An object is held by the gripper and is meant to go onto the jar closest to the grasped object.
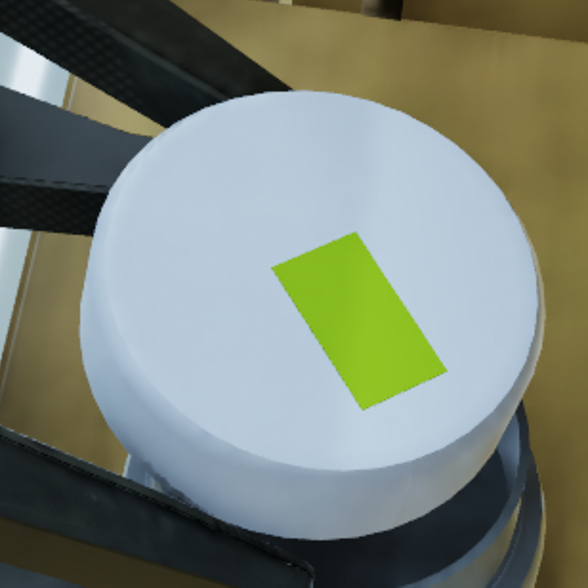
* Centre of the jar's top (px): [341, 433]
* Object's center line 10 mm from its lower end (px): [317, 292]
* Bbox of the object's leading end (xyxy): [79, 154, 516, 543]
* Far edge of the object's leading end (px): [322, 156]
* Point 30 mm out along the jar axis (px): [359, 274]
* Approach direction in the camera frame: [-0.06, 0.59, 0.81]
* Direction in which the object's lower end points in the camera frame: [-0.17, 0.52, 0.83]
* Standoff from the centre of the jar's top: 12.5 mm
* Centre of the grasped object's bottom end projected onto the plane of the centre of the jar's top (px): [295, 403]
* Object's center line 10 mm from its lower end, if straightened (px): [305, 285]
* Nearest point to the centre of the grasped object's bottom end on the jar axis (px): [348, 370]
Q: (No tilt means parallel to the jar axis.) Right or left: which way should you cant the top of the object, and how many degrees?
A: Left, 7 degrees
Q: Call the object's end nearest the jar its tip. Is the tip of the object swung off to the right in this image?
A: No.
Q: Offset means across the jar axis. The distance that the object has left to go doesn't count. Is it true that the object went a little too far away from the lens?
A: Yes
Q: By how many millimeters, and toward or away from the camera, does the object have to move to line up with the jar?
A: 3.3 mm toward the camera.
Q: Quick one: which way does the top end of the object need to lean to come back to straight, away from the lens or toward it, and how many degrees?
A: Away from the lens, 4°
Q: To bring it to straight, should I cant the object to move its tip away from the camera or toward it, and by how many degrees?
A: Tip toward the camera, 4°
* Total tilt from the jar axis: 8°
